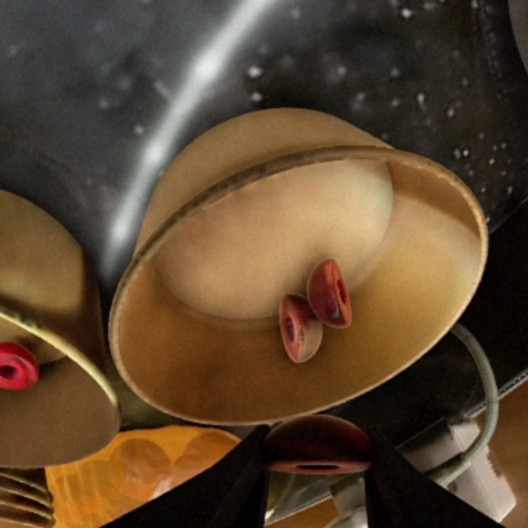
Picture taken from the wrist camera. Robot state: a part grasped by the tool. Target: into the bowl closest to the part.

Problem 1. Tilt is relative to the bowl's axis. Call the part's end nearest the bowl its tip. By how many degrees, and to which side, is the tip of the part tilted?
20° to the right
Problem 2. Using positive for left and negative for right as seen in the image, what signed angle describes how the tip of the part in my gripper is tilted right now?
-20°
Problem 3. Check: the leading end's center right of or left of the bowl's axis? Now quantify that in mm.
10.6 mm left
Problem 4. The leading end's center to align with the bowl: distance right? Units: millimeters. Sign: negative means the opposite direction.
+10.6
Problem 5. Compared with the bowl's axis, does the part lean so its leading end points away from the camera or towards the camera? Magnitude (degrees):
2 degrees towards
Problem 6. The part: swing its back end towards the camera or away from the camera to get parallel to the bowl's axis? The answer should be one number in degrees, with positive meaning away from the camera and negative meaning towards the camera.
-2
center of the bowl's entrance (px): (320, 339)
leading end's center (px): (317, 416)
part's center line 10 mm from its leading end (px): (317, 447)
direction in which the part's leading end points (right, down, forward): [-0.01, -0.84, 0.55]
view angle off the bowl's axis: 59 degrees
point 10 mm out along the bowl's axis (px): (330, 362)
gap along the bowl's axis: 26.7 mm
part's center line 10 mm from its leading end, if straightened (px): (328, 445)
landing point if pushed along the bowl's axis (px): (292, 348)
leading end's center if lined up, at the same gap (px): (349, 405)
